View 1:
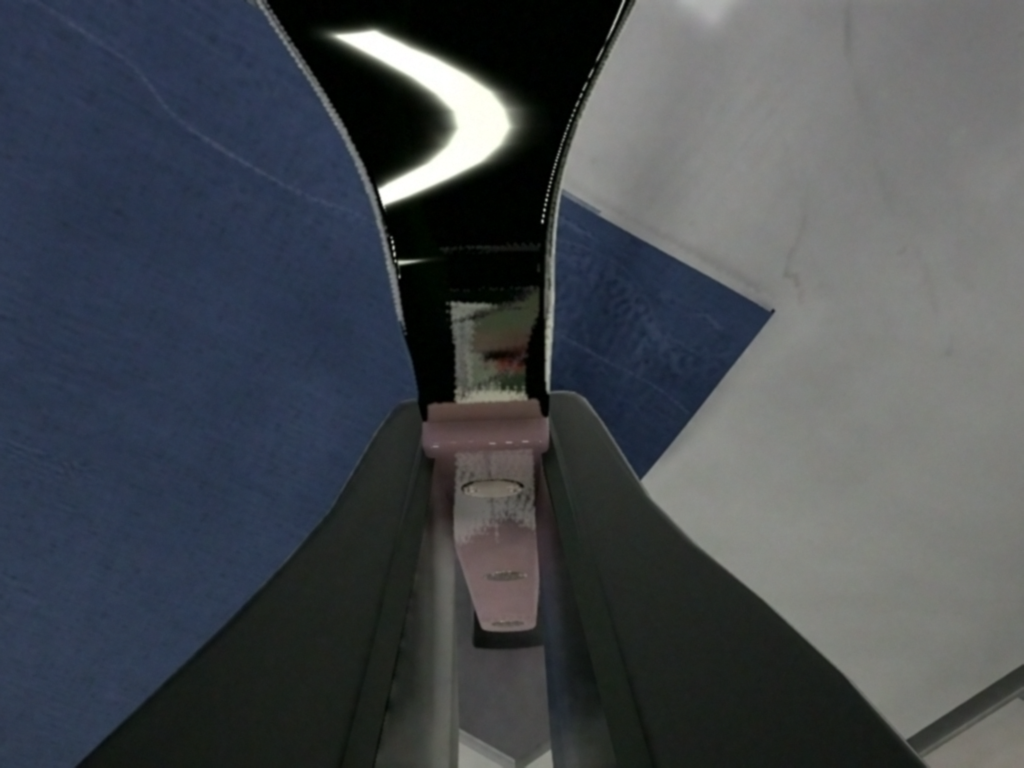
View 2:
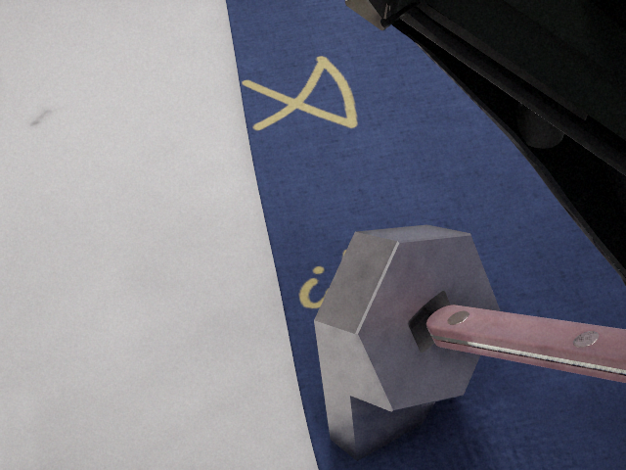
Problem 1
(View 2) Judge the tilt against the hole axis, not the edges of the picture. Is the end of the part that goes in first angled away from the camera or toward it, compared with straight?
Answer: away

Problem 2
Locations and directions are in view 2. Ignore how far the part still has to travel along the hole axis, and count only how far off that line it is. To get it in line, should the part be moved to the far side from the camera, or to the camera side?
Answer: To the camera side, 1 mm.

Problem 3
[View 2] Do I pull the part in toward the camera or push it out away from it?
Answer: Pull it in toward the camera, 1 mm.

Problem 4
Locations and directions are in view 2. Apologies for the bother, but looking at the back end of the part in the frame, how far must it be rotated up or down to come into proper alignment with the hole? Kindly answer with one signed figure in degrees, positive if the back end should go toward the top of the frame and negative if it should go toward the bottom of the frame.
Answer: -5°

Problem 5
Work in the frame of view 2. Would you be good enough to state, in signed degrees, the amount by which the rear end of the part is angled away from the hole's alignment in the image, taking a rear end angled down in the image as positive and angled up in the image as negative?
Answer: -5°

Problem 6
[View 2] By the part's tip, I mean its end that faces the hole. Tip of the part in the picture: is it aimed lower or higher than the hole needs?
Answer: lower
